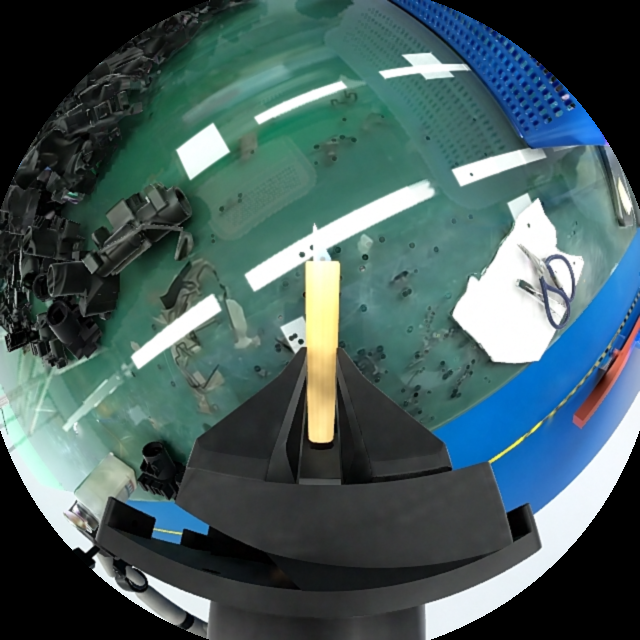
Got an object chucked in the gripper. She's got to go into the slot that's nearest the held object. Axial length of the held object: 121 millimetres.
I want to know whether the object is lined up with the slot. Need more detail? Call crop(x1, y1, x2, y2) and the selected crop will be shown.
crop(270, 390, 380, 500)
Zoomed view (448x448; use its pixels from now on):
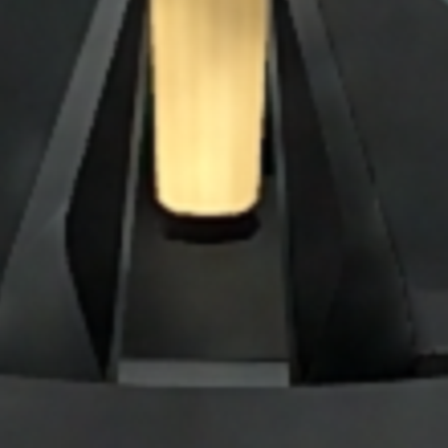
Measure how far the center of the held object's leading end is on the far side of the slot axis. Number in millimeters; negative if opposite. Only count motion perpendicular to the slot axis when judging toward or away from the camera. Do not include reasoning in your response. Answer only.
2.2
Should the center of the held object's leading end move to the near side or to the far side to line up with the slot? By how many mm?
Near side, 2.2 mm
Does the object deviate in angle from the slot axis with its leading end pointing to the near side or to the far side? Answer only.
Near side
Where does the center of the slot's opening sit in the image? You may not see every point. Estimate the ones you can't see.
[207, 223]
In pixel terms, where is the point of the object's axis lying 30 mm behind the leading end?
[209, 46]
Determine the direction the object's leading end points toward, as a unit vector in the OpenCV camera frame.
[-0.01, 0.96, 0.26]
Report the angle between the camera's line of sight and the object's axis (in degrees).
45.3 degrees
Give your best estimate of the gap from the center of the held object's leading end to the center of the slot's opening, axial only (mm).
2.6 mm
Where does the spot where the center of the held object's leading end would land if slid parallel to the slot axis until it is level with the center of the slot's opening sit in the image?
[207, 211]
